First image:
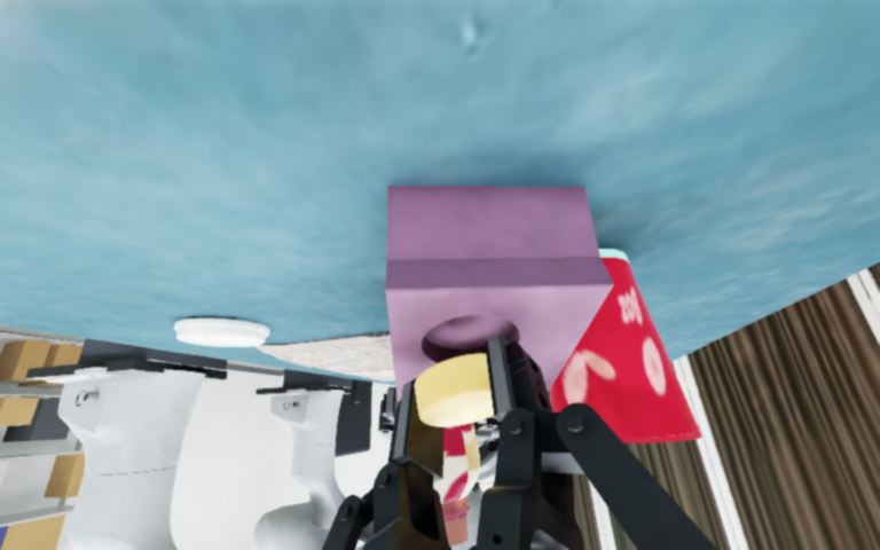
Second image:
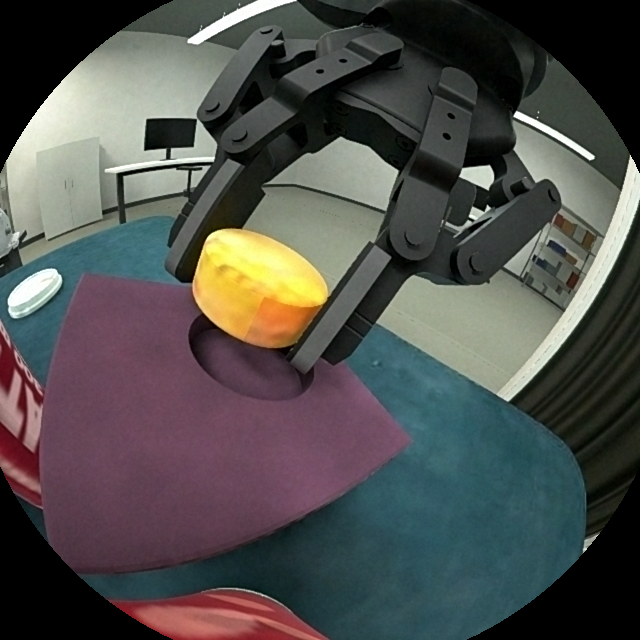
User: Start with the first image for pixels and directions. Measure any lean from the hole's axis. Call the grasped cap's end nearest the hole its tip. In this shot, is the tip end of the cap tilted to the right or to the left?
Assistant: It's tilted to the left.
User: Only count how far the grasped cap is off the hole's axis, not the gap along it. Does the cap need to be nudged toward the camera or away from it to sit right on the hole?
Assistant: Toward it
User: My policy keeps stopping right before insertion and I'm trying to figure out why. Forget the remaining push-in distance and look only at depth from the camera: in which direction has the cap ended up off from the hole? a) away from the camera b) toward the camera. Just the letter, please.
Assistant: a
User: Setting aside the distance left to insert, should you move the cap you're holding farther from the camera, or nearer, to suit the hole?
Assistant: Nearer
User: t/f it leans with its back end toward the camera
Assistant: false
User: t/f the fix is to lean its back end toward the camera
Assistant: true
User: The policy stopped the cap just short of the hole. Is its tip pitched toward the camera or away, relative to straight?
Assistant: Its tip is pitched toward the camera.
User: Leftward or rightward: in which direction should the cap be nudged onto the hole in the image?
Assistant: Rightward
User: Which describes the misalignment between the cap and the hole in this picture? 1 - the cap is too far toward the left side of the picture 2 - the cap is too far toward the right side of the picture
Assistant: 1
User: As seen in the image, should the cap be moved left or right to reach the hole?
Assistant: Right
